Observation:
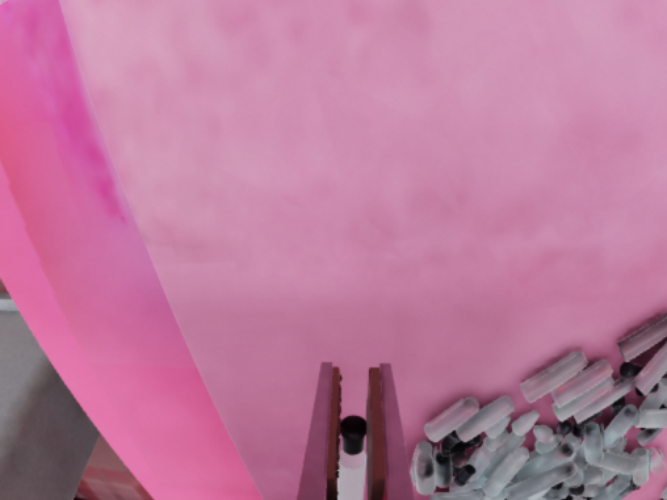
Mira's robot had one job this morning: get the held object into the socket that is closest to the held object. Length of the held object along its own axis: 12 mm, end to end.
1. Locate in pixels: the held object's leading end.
(352, 446)

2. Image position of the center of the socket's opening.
(352, 457)

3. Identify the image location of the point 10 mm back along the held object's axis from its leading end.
(353, 427)

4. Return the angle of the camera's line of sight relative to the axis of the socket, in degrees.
34.2 degrees

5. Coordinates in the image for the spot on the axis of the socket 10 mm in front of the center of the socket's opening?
(353, 440)

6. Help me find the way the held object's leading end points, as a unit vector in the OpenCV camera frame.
[0.03, 0.91, 0.42]

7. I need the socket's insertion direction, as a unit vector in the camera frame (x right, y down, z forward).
[0.03, 0.88, 0.48]

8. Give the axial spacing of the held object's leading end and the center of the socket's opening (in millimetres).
2.7 mm

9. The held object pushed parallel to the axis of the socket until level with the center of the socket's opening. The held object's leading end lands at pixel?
(352, 451)

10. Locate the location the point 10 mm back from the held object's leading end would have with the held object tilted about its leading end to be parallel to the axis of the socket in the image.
(353, 428)

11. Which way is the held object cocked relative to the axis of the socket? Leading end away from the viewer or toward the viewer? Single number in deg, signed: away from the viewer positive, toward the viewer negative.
-3.6

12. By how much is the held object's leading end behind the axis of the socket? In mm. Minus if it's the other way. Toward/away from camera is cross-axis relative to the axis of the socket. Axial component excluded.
2.5

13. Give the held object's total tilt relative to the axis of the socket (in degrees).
3.6 degrees
